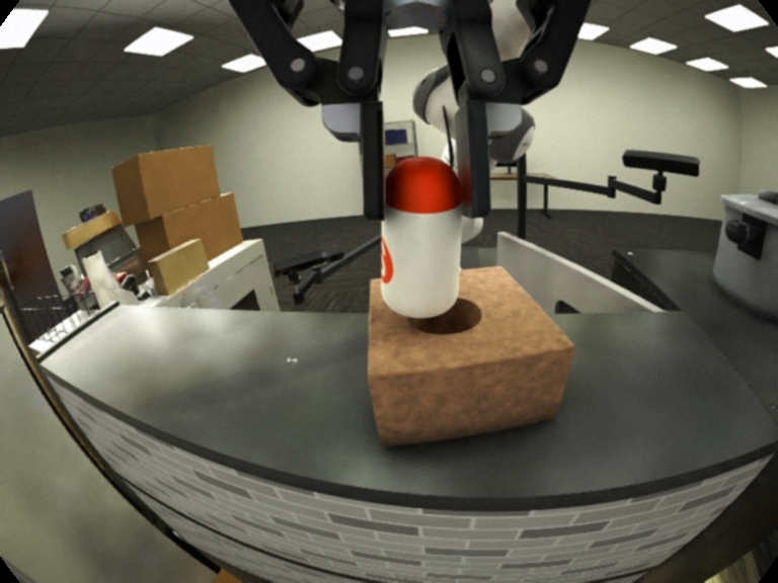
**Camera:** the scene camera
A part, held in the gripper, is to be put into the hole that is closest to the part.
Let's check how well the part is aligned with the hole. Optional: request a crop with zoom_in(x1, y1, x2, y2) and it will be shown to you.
zoom_in(300, 70, 610, 380)
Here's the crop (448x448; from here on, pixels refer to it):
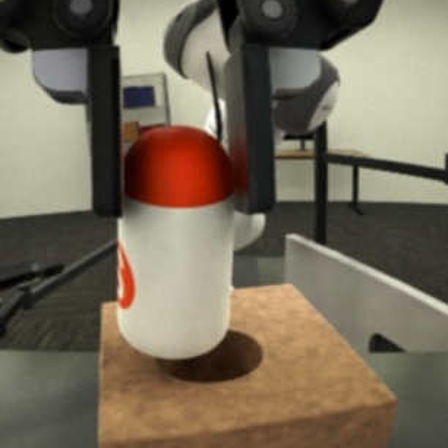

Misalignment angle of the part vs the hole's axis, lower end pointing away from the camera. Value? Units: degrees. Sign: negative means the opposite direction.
14

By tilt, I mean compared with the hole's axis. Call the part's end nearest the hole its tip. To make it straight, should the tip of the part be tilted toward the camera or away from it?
The tip should be tilted 14° toward the camera.

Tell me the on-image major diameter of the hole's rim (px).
110 px

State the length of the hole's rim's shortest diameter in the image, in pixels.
55 px

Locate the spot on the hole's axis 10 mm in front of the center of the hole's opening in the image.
(207, 323)

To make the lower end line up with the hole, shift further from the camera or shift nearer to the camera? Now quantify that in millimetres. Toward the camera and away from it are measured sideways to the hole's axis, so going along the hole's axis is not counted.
nearer, 1.5 mm

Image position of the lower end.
(173, 325)

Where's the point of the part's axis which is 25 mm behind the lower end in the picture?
(175, 255)

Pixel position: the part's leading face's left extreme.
(120, 324)

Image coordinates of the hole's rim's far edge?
(205, 328)

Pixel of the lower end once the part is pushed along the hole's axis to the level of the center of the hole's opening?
(174, 351)

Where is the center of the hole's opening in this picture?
(208, 352)

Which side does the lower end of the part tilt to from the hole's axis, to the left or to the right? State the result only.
left
